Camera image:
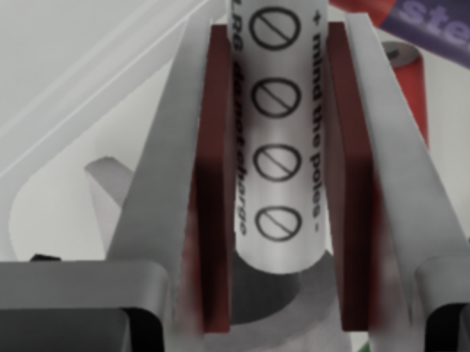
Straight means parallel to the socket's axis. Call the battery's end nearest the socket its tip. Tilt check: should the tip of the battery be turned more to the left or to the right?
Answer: right

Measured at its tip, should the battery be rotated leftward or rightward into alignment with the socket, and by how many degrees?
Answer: Rightward, 7°

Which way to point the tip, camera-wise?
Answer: Toward the camera.

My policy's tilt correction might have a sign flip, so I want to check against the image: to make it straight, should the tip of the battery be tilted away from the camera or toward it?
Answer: The tip should be tilted toward the camera.

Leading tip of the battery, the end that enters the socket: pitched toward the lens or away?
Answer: Away

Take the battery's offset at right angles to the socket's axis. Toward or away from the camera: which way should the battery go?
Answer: Away from the camera

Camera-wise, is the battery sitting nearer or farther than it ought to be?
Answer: nearer

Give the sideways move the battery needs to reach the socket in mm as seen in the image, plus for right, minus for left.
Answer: -7.2 mm

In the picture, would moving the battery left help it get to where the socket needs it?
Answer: Yes
